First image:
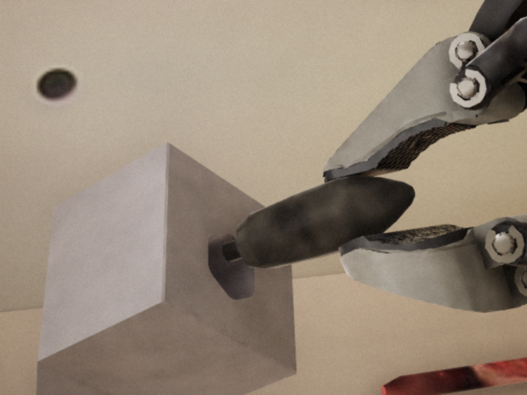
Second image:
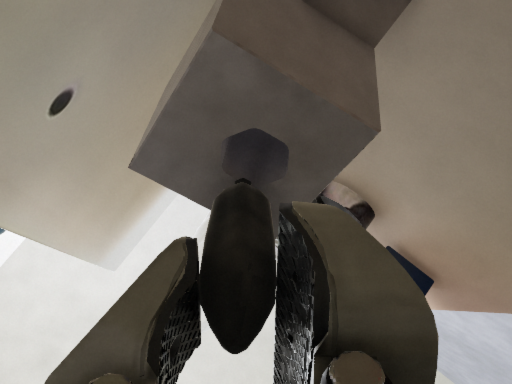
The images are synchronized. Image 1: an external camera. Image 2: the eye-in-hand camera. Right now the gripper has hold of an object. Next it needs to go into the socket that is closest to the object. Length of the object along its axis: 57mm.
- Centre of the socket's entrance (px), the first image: [231, 266]
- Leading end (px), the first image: [227, 252]
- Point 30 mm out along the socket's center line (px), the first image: [315, 225]
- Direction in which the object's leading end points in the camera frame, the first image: [-0.83, 0.29, 0.48]
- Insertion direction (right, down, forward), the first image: [-0.76, 0.39, 0.51]
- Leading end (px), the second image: [243, 185]
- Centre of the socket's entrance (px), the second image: [254, 158]
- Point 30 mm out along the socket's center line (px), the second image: [239, 232]
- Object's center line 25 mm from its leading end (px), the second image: [240, 244]
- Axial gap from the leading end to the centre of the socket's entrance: 4.8 mm
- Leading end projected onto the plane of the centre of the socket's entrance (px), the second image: [245, 175]
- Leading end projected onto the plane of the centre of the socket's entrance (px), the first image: [215, 259]
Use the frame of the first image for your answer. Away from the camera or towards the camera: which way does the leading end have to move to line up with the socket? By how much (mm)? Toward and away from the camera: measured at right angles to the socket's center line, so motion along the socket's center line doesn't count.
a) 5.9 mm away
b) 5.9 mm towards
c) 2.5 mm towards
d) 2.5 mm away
a
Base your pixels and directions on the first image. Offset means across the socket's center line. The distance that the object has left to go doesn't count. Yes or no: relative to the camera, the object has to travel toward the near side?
No
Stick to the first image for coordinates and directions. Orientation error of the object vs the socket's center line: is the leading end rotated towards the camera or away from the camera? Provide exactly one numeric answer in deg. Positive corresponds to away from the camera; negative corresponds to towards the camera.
-3
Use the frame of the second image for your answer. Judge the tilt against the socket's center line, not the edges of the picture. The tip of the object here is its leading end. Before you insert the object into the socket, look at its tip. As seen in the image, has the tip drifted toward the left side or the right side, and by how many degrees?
The left side, 6 degrees
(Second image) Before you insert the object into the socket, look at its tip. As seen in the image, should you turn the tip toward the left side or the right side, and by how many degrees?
The right side, 6 degrees
